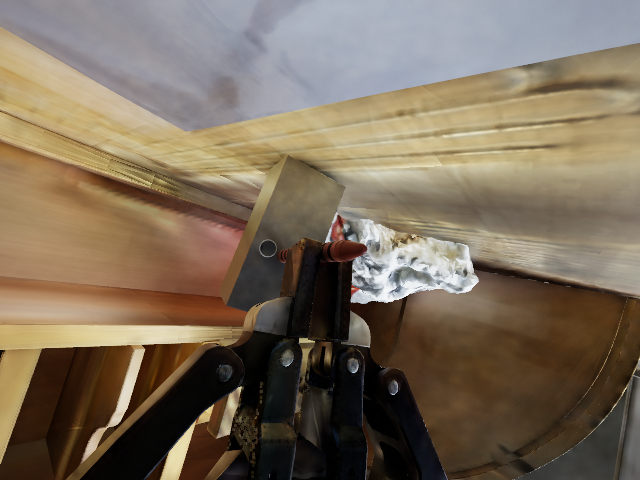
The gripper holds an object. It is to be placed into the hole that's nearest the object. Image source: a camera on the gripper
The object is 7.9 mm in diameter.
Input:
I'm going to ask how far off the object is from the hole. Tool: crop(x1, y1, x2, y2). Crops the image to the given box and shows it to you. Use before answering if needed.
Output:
crop(250, 200, 350, 300)
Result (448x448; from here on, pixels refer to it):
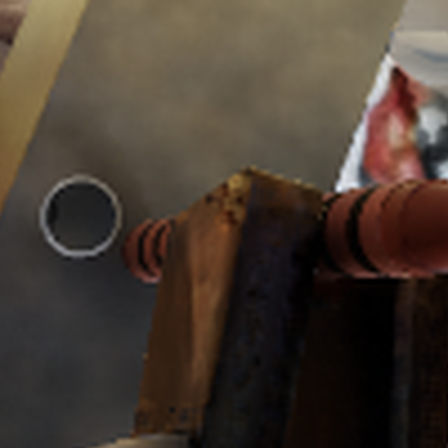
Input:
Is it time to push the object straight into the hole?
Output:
Not yet. Swing the object's tail end 5 degrees down in the image, pivoting on its leading end. Move the object 3 mm up in the image and 10 mm toward the camera. Then guide it straight in.
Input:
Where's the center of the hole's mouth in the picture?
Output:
(81, 216)
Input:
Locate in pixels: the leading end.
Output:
(148, 251)
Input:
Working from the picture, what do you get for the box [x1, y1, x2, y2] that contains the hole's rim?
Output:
[45, 181, 116, 252]
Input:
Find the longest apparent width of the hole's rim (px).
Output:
72 px
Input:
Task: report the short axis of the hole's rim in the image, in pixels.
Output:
70 px
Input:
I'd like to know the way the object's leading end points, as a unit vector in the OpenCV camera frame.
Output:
[-0.42, 0.08, 0.90]
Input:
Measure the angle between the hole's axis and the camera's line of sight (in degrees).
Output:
14 degrees
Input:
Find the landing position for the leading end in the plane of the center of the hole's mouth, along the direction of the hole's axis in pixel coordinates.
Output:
(146, 251)
